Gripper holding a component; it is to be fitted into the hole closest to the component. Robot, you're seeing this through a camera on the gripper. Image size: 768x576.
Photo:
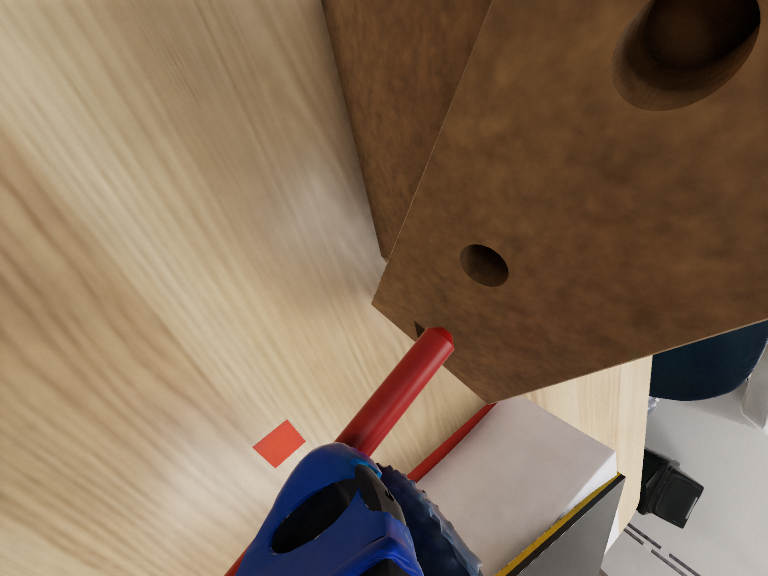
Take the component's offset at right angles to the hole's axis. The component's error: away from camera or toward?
Away from the camera.
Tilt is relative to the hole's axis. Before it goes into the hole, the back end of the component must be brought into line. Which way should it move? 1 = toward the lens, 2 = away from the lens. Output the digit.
1
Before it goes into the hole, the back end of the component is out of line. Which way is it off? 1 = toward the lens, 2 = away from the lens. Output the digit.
2
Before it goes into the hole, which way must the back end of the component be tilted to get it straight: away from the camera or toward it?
The back end must be tilted 16° toward the camera.
